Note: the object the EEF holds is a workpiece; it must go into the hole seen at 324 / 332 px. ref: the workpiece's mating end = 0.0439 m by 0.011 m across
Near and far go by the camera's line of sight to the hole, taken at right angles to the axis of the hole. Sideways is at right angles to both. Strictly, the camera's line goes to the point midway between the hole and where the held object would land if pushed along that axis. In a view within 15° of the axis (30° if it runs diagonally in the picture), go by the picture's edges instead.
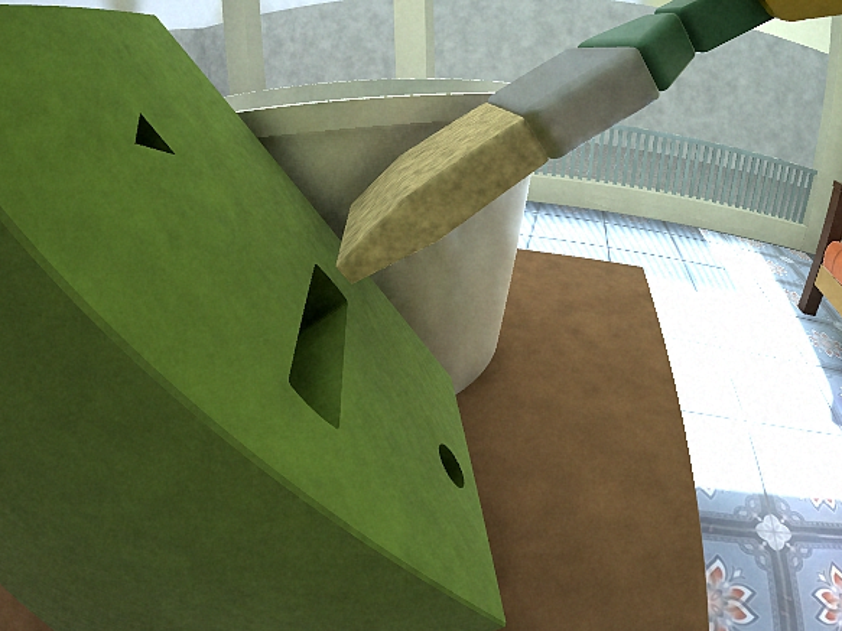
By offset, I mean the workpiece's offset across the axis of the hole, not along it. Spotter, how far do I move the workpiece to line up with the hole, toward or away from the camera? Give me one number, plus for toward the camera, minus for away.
+24.3 mm
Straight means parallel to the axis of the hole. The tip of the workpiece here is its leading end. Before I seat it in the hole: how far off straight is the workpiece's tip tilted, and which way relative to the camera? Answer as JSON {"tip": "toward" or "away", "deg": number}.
{"tip": "away", "deg": 2}
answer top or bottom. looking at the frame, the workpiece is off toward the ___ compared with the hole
top
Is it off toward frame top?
Yes
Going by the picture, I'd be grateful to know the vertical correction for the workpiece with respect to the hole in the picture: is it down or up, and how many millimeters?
Down, 13.5 mm
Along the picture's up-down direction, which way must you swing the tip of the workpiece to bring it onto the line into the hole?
Upward
